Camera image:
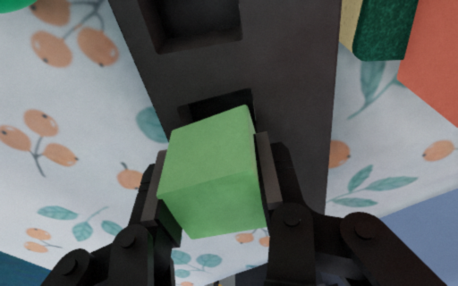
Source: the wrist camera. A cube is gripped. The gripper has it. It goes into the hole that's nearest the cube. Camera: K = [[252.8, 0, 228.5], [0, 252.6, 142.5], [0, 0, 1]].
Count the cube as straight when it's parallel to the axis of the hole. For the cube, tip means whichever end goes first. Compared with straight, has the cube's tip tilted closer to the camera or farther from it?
Closer to the camera.
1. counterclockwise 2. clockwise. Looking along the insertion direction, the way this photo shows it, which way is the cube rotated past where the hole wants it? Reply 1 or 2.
1
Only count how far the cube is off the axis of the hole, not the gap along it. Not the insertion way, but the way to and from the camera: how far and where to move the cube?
1.8 mm closer to the camera
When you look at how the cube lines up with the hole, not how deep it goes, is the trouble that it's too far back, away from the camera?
Yes
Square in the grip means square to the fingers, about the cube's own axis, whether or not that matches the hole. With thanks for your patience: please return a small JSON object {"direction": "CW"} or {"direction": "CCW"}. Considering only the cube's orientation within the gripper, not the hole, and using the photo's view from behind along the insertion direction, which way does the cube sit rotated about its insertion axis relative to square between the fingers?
{"direction": "CCW"}
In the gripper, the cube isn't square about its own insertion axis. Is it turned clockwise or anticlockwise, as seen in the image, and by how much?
anticlockwise, 5°
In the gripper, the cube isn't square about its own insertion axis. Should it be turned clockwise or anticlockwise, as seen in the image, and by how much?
clockwise, 5°
